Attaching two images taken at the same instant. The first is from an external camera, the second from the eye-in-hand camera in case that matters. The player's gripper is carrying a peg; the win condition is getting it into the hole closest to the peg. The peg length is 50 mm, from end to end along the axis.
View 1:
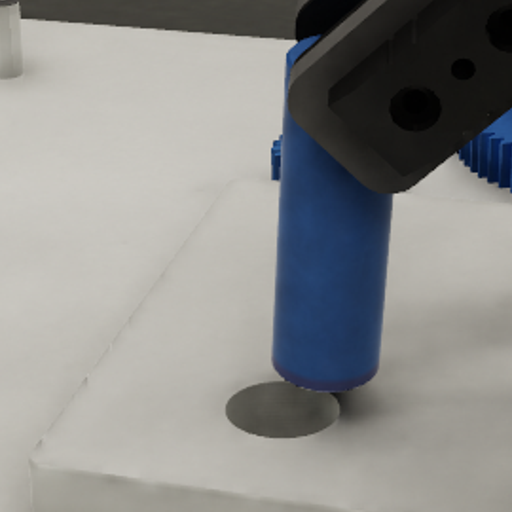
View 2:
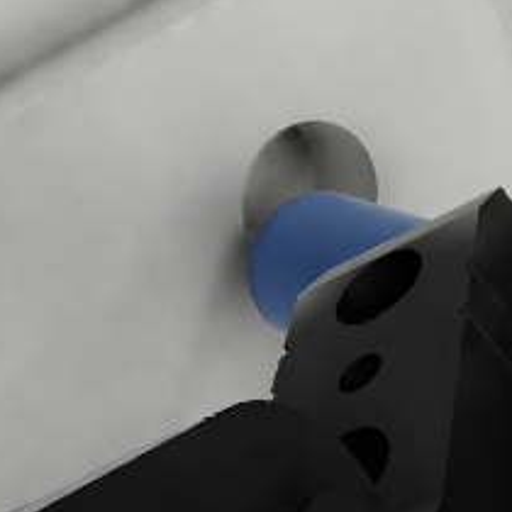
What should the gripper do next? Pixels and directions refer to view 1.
Tilt the peg's rear end 3 degrees left and 6 degrees away from the camera, pivoting on its leading end. Shift the peg 6.4 mm left and 2.1 mm toward the camera. Then guide it straight in.
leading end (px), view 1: (325, 363)
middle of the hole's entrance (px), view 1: (282, 408)
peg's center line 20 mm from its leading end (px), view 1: (332, 247)
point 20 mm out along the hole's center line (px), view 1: (281, 288)
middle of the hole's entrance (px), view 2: (312, 198)
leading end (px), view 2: (317, 265)
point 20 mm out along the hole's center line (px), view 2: (417, 231)
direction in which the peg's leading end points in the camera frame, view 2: [-0.54, -0.22, 0.81]
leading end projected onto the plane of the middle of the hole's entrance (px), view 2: (286, 253)
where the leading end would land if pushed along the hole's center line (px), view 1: (325, 401)
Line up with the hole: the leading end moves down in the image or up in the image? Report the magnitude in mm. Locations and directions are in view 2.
6.6 mm up
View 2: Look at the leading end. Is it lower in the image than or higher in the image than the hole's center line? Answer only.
lower
